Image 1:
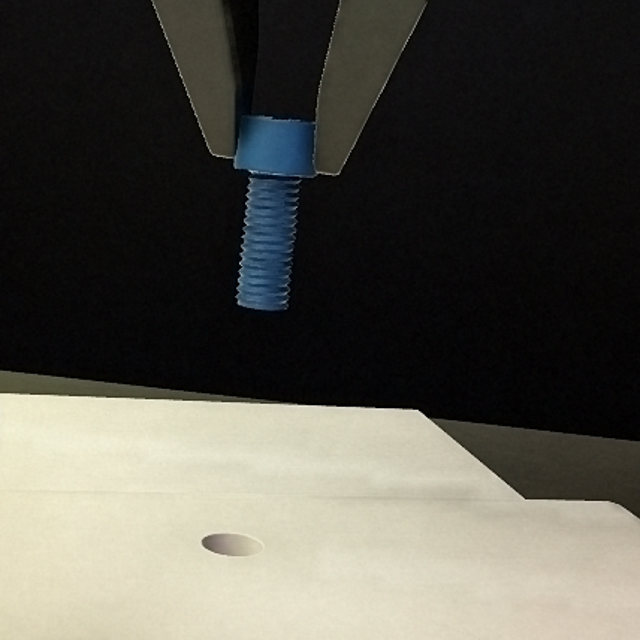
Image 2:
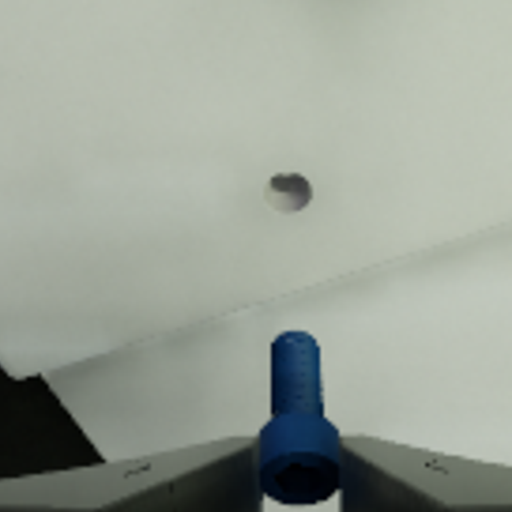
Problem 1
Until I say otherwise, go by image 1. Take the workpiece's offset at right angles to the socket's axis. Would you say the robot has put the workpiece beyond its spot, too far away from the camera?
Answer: Yes
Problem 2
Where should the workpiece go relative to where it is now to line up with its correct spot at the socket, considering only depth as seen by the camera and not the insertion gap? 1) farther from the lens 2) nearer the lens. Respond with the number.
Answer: 2
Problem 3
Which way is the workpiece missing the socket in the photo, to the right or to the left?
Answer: It's missing it to the right.
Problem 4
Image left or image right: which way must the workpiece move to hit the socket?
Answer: Image left
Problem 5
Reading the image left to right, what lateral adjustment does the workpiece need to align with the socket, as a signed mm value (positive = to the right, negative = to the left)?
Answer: -0.8 mm
